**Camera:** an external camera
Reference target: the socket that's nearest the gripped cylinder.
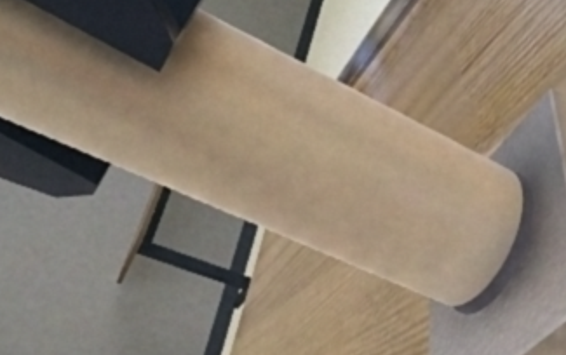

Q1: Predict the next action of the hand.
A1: Tilt the gripped cylinder's back end 3 degrees down in the image, pivoting on its leading end. Then push it straight in.
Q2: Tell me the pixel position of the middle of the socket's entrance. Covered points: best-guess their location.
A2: (486, 241)
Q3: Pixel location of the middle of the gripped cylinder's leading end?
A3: (475, 236)
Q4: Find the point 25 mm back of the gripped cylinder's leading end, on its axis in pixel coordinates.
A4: (368, 185)
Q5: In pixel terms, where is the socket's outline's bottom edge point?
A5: (457, 311)
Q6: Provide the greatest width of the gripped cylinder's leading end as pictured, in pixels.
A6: 148
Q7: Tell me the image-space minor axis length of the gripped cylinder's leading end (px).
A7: 69
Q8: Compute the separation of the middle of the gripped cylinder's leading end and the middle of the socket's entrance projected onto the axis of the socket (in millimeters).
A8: 3.1
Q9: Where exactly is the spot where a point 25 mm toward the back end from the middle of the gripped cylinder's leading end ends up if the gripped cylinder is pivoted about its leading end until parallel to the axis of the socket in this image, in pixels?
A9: (364, 190)
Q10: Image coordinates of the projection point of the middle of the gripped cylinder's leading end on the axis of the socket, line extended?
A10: (474, 236)
